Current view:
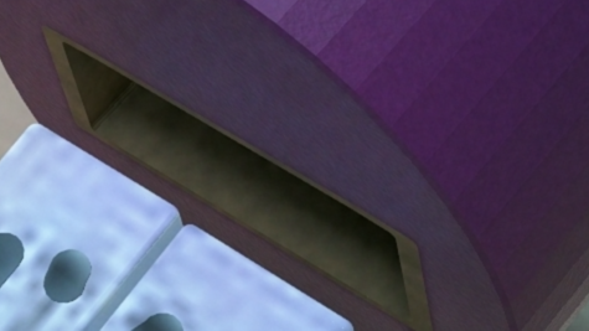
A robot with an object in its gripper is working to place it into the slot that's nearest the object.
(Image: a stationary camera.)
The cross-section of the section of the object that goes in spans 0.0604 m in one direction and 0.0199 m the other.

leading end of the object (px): [201, 243]
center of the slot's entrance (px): [233, 178]
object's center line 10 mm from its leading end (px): [160, 293]
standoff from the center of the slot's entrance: 12 mm
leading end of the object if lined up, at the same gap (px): [184, 232]
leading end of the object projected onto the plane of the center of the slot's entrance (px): [249, 188]
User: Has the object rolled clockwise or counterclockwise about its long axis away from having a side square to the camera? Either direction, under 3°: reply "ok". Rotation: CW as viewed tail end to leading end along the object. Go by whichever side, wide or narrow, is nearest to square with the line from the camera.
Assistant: counterclockwise
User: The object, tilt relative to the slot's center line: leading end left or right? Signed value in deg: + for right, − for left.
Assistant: -3
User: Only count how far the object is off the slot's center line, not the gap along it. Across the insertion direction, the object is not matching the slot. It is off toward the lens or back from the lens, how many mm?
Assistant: Toward the lens, 2 mm.
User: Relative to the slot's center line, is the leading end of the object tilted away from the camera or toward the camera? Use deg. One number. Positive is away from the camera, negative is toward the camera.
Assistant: -5
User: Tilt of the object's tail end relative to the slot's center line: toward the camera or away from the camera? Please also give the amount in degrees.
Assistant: away, 5°
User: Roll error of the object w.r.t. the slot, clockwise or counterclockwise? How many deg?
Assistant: clockwise, 7°
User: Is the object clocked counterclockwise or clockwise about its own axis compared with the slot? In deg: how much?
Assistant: clockwise, 7°
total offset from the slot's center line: 3 mm
